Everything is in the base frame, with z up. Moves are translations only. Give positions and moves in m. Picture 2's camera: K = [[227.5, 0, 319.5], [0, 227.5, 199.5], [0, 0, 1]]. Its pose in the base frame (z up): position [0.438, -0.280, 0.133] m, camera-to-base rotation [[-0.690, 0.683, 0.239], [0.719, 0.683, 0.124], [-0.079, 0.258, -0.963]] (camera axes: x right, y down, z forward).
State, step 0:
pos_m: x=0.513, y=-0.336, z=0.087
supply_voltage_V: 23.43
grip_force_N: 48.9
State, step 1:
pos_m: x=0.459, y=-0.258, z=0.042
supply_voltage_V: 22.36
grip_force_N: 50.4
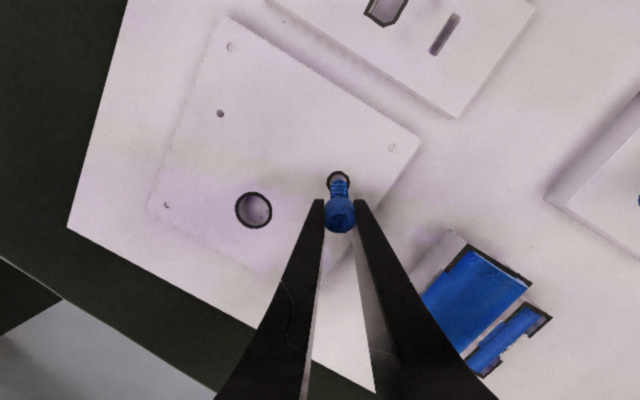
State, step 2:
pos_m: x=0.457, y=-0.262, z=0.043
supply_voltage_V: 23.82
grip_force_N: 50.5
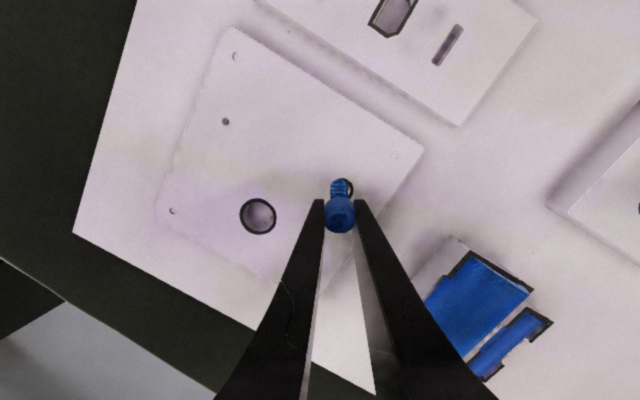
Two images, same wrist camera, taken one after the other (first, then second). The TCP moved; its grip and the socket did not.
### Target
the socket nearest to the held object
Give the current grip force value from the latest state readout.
50.5 N

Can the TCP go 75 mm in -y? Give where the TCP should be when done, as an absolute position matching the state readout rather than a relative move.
x=0.457, y=-0.337, z=0.043

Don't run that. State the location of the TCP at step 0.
x=0.513, y=-0.336, z=0.087

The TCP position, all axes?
x=0.457, y=-0.262, z=0.043
